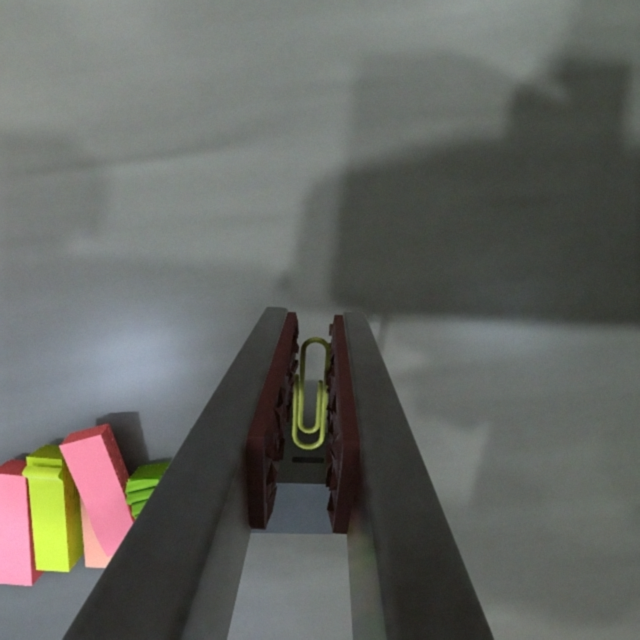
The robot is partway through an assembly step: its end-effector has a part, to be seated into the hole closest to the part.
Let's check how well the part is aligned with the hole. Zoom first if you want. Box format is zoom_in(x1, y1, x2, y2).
zoom_in(220, 330, 380, 490)
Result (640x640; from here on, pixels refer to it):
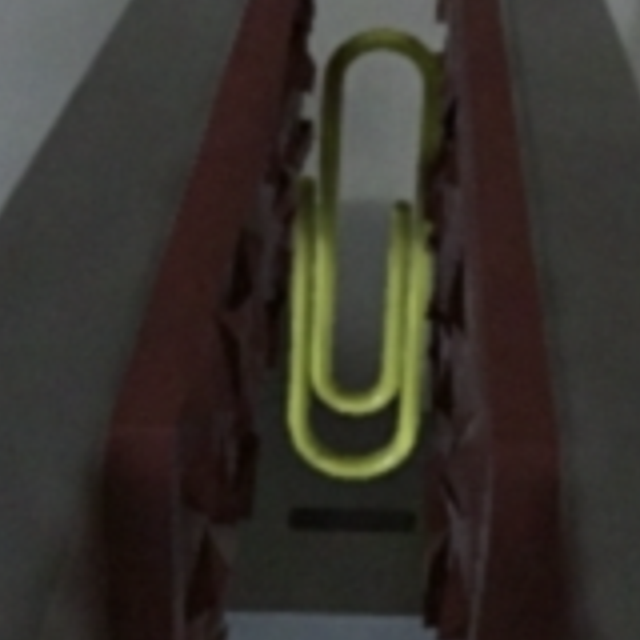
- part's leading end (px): (350, 474)
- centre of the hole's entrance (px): (351, 520)
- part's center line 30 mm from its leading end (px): (373, 75)
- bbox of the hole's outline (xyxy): [286, 507, 417, 533]
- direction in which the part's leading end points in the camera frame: [-0.06, 0.94, 0.34]
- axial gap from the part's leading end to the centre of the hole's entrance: 6 mm
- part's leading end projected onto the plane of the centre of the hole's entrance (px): (346, 541)
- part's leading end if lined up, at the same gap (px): (356, 453)
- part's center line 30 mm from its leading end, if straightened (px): (374, 91)

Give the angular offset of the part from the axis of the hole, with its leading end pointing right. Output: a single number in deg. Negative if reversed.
+0.3

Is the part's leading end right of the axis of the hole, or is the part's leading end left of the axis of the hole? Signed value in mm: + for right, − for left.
0

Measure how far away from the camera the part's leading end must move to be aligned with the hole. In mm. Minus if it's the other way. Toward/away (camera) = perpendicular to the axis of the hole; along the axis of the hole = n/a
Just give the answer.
+2

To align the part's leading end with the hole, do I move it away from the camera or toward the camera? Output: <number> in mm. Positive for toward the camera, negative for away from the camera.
-2

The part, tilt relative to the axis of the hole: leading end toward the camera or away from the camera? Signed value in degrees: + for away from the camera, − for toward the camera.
-3.9

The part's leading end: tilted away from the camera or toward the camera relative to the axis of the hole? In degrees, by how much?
toward, 3.9°
